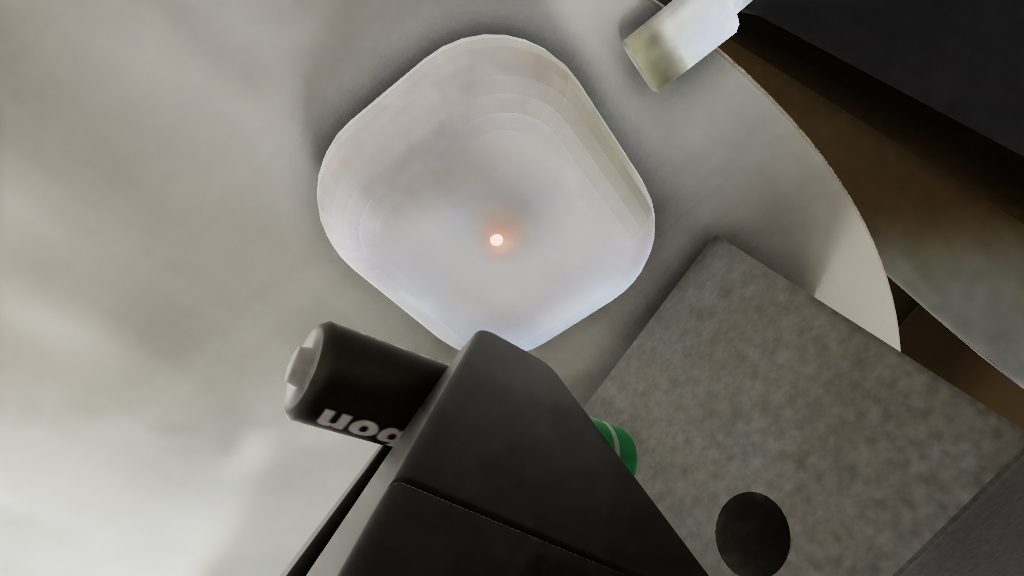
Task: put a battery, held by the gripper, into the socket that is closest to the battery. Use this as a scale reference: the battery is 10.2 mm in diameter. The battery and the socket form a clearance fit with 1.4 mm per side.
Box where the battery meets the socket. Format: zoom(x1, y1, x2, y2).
zoom(500, 256, 820, 576)
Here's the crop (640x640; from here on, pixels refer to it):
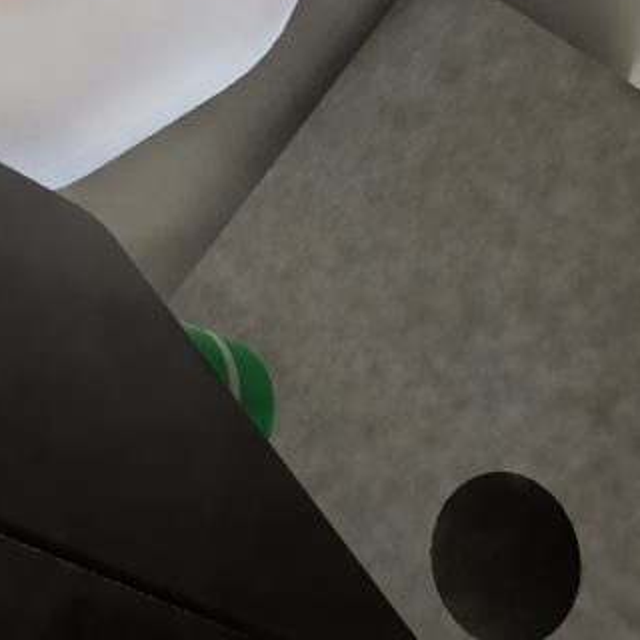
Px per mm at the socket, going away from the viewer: 11.8
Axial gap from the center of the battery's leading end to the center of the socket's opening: 31.8 mm
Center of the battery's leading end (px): [223, 418]
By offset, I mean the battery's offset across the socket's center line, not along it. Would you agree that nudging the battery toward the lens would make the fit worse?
No
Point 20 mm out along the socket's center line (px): [336, 507]
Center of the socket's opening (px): [501, 557]
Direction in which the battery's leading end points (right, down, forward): [0.79, 0.37, 0.49]
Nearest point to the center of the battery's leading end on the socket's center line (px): [219, 471]
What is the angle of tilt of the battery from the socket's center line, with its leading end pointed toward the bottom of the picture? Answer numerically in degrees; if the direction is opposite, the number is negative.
-1
